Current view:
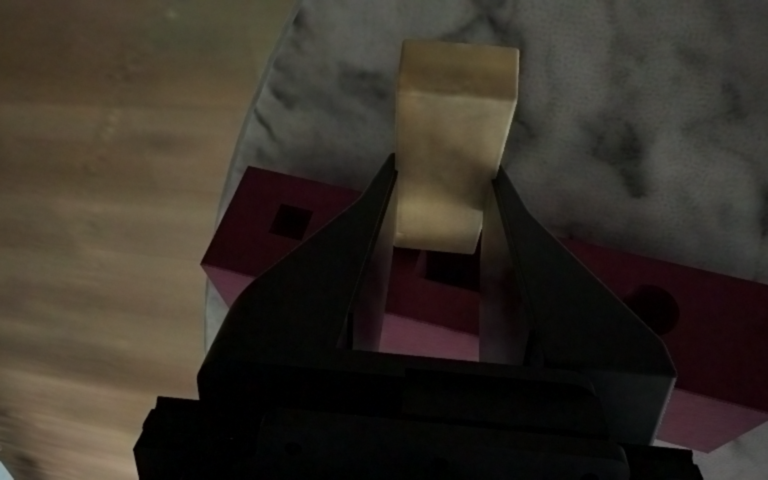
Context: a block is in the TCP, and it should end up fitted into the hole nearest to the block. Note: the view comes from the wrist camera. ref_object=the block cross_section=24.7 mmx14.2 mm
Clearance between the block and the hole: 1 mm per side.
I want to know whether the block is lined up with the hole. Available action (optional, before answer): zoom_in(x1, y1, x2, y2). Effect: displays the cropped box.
zoom_in(250, 0, 620, 370)
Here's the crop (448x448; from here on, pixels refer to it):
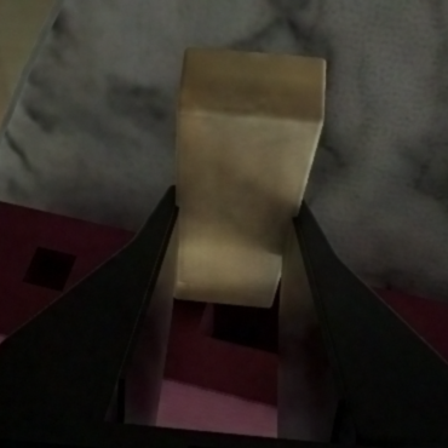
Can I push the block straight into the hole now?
No. Swing the block's tail end 3° left and 3° to the far side, pivoting on its leading end. Twist it 10° clockwise, as seen from its tail end. Move the block 9 mm right and 8 mm to the near side. Then push it straight in.
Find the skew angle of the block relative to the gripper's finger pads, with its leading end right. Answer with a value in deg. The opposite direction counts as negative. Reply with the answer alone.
0
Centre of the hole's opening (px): [256, 318]
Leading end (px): [224, 279]
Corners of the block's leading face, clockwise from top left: [179, 250], [274, 259], [271, 309], [173, 300]
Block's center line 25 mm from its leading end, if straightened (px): [226, 224]
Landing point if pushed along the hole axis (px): [224, 289]
